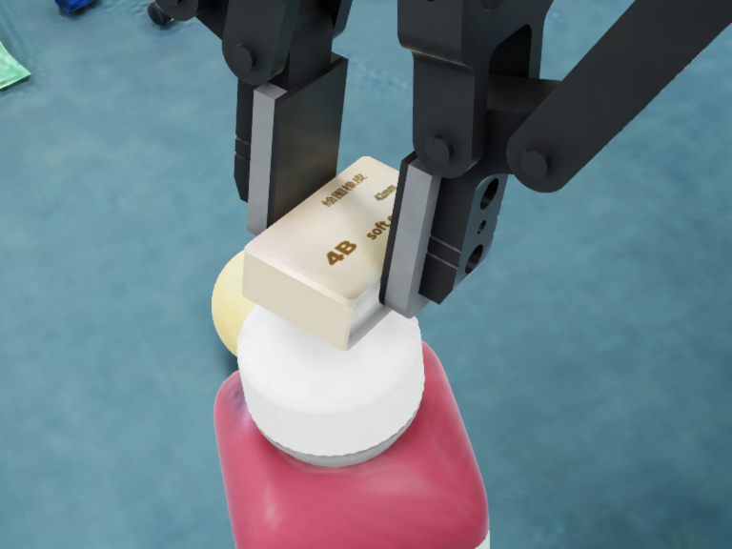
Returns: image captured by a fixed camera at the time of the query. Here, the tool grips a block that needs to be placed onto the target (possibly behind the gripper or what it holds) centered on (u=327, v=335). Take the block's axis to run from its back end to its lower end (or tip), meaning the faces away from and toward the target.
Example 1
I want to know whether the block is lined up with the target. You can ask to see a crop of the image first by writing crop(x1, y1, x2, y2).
crop(120, 60, 560, 500)
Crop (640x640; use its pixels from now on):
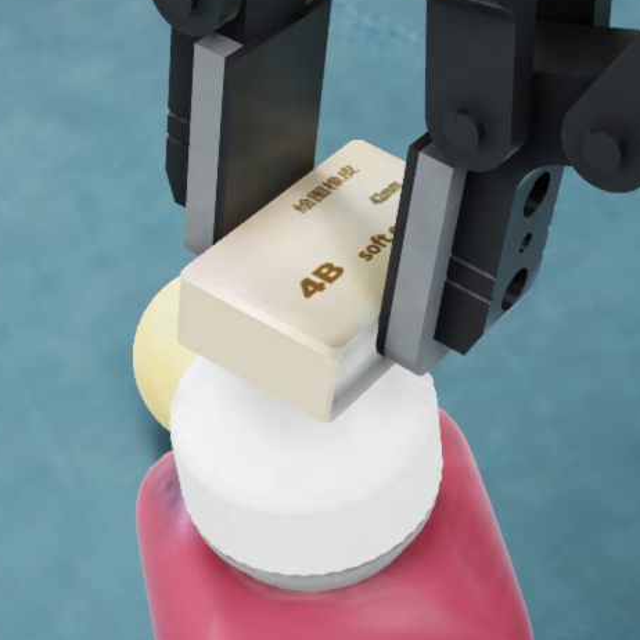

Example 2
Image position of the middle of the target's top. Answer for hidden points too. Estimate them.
[301, 400]

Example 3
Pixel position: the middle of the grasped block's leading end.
[337, 305]

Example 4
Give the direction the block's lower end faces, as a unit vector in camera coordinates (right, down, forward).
[-0.11, 0.75, 0.65]

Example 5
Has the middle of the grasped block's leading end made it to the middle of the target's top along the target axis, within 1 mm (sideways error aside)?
no

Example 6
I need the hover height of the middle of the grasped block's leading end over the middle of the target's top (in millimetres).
11.0 mm

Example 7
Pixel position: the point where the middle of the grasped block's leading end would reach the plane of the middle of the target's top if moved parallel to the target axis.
[343, 356]

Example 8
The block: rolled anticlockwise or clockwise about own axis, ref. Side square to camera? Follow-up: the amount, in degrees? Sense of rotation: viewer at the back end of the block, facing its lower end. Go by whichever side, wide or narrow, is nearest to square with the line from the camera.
clockwise, 30°

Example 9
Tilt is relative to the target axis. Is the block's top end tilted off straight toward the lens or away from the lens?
Away from the lens, 4 degrees.

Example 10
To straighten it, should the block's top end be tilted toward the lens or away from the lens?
Toward the lens, 4 degrees.

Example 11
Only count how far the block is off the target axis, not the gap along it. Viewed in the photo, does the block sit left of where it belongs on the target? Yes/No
No

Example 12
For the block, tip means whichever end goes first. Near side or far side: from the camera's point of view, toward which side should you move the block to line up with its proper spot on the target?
Near side

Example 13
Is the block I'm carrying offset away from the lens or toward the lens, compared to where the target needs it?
It's offset away from the lens.

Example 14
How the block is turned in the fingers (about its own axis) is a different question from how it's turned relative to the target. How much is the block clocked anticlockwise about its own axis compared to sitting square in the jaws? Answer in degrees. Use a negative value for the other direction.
0
